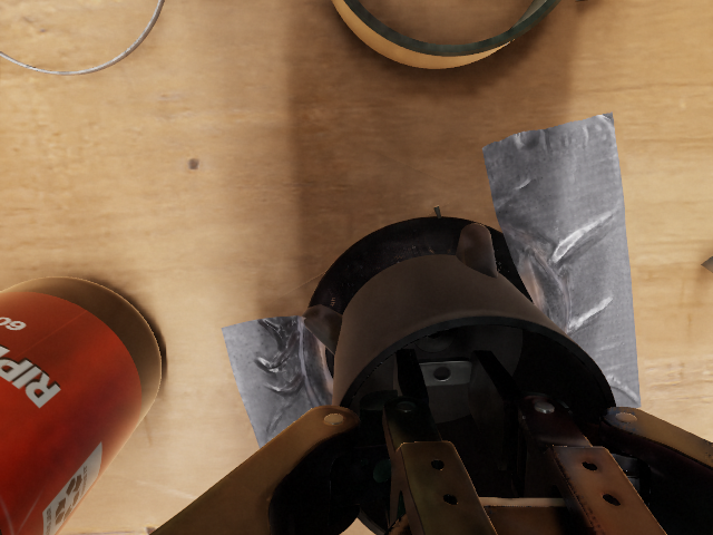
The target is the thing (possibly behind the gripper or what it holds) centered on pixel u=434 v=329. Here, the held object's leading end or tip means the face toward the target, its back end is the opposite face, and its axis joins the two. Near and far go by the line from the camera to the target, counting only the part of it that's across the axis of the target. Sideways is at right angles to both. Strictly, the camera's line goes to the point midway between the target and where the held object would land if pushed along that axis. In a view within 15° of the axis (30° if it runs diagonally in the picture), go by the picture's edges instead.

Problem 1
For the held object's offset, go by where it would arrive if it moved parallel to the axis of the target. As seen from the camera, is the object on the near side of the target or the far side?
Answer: far

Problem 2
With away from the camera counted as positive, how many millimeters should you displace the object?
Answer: -5 mm

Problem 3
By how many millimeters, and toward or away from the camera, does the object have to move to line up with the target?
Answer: 5 mm toward the camera.

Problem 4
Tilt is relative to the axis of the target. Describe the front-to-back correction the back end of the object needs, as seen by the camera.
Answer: Leaning toward the camera

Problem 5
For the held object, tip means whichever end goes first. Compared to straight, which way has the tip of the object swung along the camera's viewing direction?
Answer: Toward the camera

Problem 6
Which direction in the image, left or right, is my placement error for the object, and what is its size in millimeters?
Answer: Left, 4 mm

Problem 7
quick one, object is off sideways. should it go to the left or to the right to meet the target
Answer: to the right
